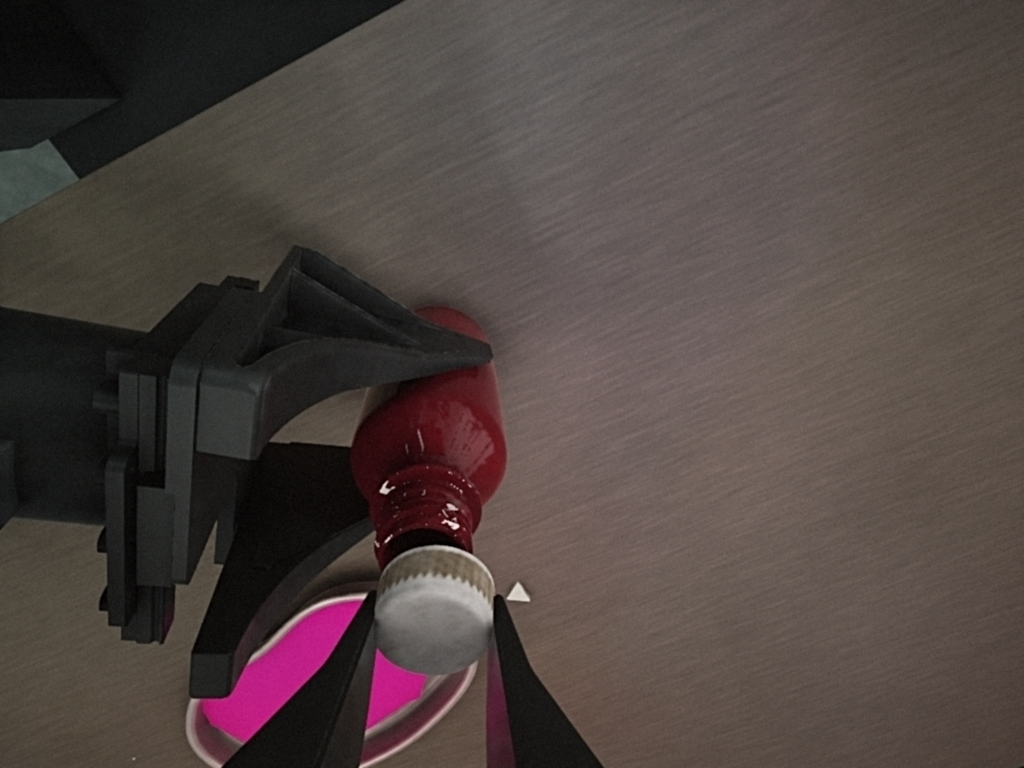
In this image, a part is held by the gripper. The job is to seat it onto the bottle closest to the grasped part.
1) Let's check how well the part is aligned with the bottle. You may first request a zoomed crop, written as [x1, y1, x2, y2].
[330, 470, 530, 670]
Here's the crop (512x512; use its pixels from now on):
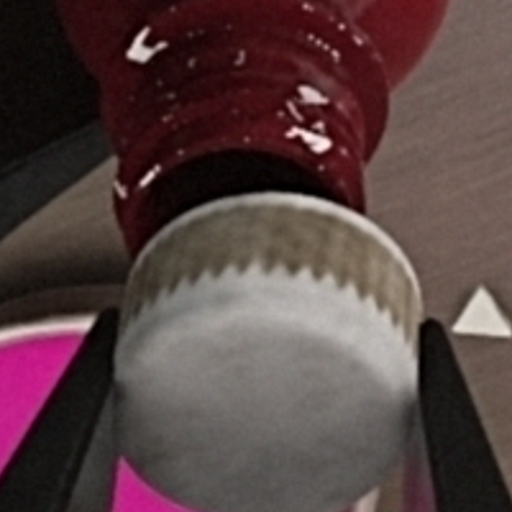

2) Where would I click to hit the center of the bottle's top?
[238, 229]

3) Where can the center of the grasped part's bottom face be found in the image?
[274, 306]

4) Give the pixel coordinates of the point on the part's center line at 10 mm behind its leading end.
[265, 383]

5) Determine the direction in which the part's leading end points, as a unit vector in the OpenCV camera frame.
[-0.03, -0.42, 0.91]

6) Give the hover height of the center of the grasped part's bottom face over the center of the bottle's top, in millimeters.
6.4

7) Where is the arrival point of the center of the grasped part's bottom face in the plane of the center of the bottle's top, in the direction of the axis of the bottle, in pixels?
[275, 261]

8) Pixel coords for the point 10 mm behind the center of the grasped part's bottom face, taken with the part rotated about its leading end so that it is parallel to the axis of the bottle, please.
[271, 384]

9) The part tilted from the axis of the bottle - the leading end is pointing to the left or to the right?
Right

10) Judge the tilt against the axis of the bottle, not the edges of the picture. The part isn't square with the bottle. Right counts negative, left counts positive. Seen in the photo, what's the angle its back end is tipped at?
3°

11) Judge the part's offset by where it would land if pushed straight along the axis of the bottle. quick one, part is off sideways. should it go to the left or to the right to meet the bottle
to the left

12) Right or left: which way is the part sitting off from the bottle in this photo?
right

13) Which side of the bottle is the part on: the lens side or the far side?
the far side

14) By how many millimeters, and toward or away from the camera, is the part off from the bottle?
4.3 mm away from the camera.

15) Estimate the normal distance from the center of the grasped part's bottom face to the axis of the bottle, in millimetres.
6.0
